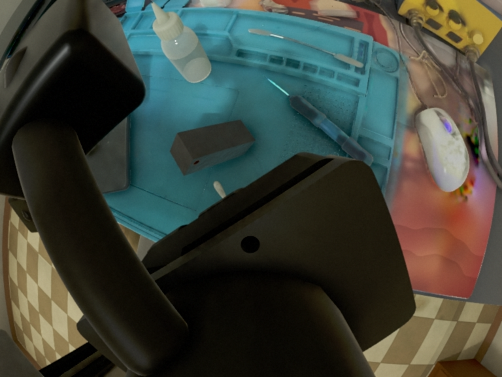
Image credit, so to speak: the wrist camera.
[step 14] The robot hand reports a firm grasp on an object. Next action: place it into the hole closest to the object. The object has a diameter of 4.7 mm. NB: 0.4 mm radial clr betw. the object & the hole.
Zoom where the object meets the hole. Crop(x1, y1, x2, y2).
crop(170, 120, 270, 220)
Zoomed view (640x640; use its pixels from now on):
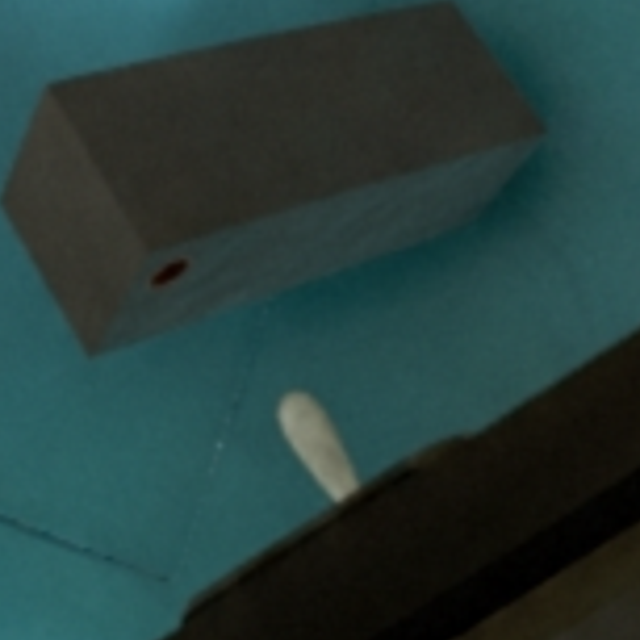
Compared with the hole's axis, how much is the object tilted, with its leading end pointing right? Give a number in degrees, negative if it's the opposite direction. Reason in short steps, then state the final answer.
Leading end at (288, 394)
10 mm back along its center line: (334, 472)
If it were straight, that would be at (337, 471)
The difference has a component of 2.9 px left
At about 9.37 px/mm, that's 2.9 / 9.37 = 0.3 mm
Its back end leans asin(0.3 / 10) = 2° that way, so its leading end points right
Final answer: 2
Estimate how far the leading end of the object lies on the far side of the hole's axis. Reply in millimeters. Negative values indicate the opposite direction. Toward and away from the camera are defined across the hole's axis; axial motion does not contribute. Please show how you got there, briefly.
Leading end at (288, 394), hole at (169, 273)
Gap along the axis ≈ 24.0 mm
Pushed straight in, it lands at (177, 220)
Its miss has a component of 39.9 px to the near side
Scale that way ≈ 3.17 px/mm
Offset = 39.9 / 3.17 = 12.6 mm
Final answer: -12.6
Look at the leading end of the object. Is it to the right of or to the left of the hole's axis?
Right
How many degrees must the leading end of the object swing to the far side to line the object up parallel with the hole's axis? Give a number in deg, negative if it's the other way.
0
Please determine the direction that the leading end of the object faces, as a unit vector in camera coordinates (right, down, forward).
[-0.53, -0.84, 0.15]
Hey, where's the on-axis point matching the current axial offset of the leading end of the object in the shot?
(272, 437)
